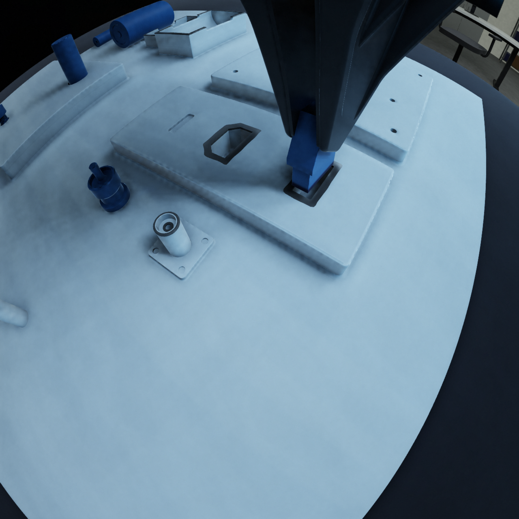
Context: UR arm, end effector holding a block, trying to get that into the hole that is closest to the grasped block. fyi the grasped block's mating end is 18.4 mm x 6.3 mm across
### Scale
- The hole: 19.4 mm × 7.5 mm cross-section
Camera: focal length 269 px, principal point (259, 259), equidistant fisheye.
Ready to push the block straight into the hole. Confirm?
Not yet. Swing the block's back end 4° right and 4° toward the camera, pivoting on its bottom. Turn it 3° counterclockwise, as seen from its back end. Then push it straight in.
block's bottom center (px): (313, 174)
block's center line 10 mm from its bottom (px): (316, 152)
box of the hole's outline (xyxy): [291, 157, 334, 200]
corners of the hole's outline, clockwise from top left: (316, 157), (334, 166), (310, 200), (291, 190)
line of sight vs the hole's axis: 42°
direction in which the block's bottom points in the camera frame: [0.06, 0.47, 0.88]
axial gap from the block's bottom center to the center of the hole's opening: 1.5 mm
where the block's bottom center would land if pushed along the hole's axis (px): (312, 176)
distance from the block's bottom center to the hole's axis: 0.5 mm
